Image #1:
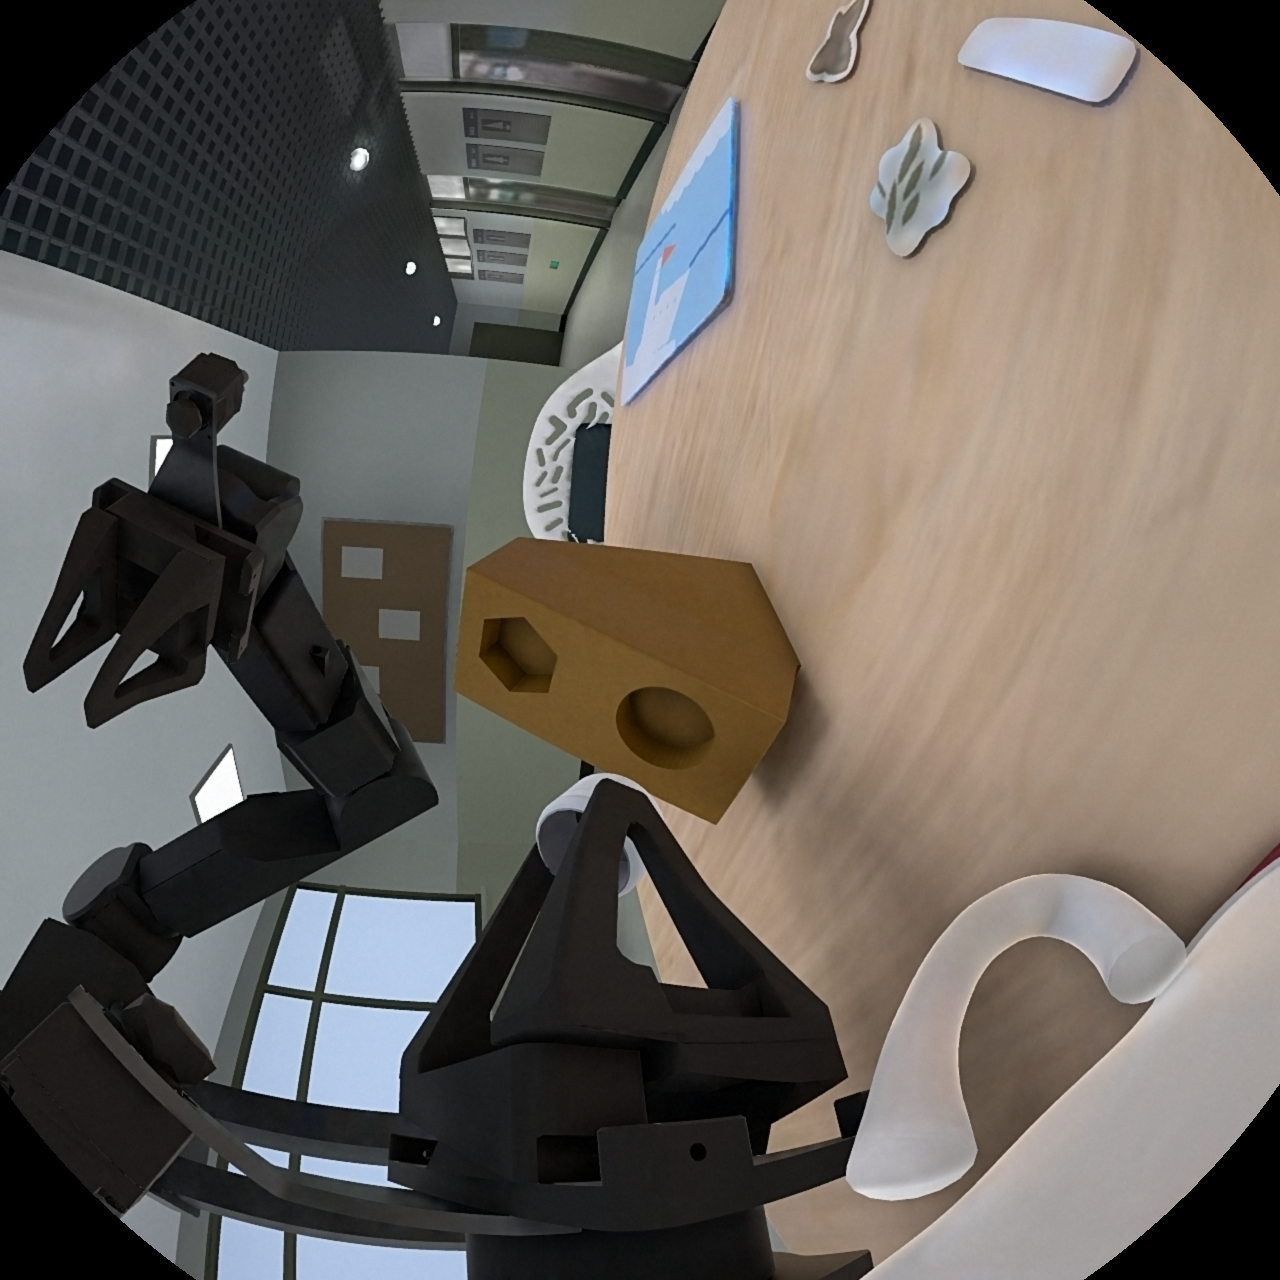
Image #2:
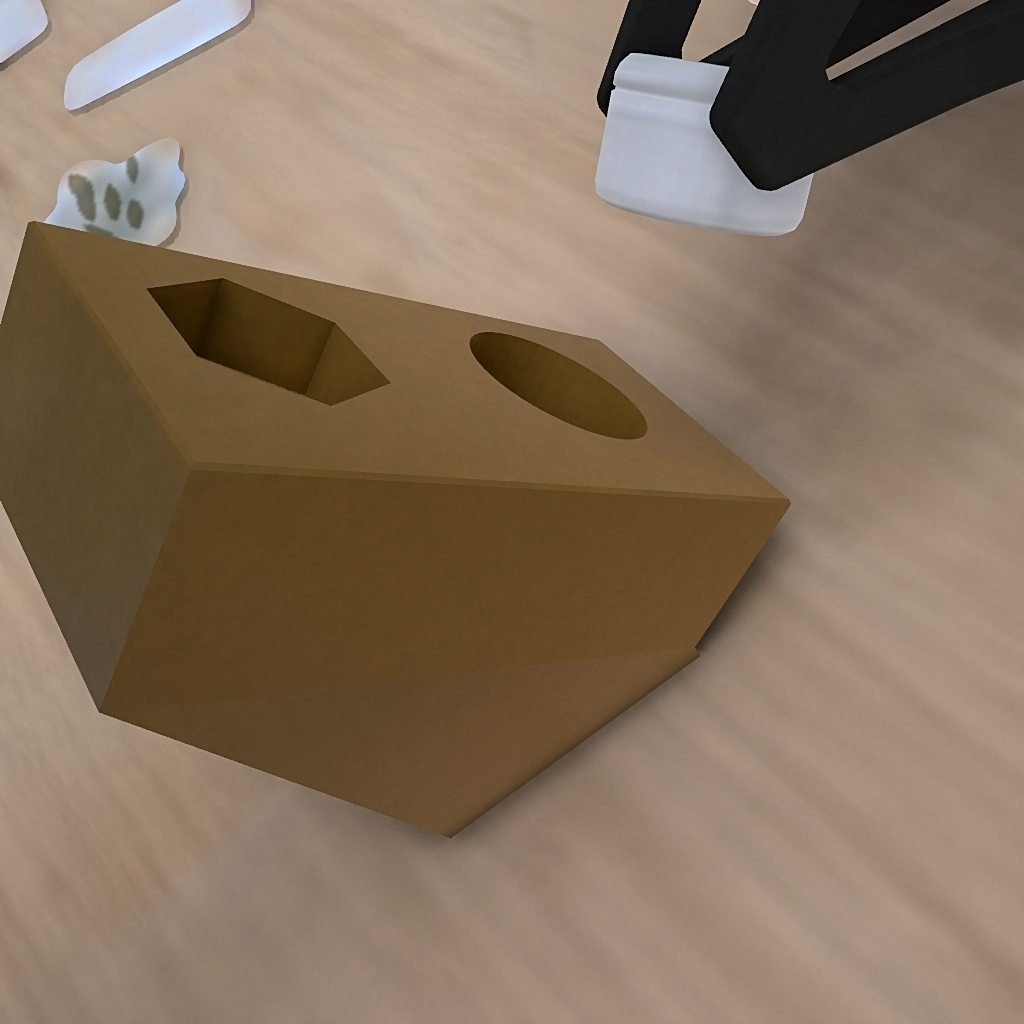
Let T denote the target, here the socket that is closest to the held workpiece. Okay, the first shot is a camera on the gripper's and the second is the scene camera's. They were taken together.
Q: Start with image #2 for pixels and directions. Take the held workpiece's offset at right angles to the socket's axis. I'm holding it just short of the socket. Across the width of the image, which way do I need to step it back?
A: To the left.
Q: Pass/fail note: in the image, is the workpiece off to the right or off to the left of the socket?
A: Off to the right
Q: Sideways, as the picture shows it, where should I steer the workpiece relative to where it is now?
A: Further left
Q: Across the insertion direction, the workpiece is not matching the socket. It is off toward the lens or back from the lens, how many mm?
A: Toward the lens, 5.3 mm.
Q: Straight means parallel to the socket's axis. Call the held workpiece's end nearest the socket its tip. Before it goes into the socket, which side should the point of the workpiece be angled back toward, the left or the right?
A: It should be angled back toward the left.
